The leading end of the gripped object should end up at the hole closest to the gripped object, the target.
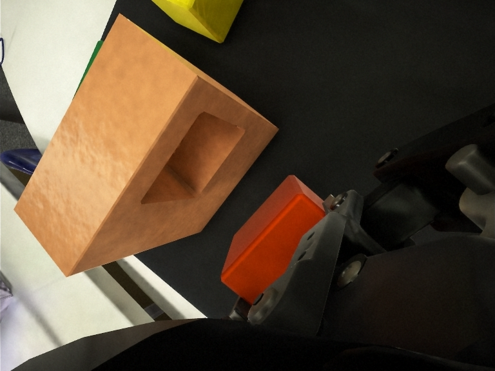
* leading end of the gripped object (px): (259, 218)
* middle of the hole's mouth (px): (198, 162)
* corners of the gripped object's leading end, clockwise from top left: (290, 172), (299, 191), (217, 279), (232, 236)
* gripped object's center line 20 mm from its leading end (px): (290, 245)
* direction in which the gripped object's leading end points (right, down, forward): [-0.76, -0.65, -0.07]
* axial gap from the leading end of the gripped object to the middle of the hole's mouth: 41.3 mm
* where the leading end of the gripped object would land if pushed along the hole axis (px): (200, 164)
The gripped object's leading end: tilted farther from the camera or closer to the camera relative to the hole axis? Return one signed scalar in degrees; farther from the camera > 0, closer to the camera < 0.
-19
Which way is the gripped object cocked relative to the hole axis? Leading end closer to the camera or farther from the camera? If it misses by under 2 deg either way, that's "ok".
closer
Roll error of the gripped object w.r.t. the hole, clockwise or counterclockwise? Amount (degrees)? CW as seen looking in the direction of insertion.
clockwise, 3 deg
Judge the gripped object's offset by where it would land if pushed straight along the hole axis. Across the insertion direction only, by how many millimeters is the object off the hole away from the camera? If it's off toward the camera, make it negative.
+2.2 mm
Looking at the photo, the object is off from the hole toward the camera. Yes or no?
No
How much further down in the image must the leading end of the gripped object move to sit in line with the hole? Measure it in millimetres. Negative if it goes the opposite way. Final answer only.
-0.2
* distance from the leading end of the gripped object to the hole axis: 2.2 mm
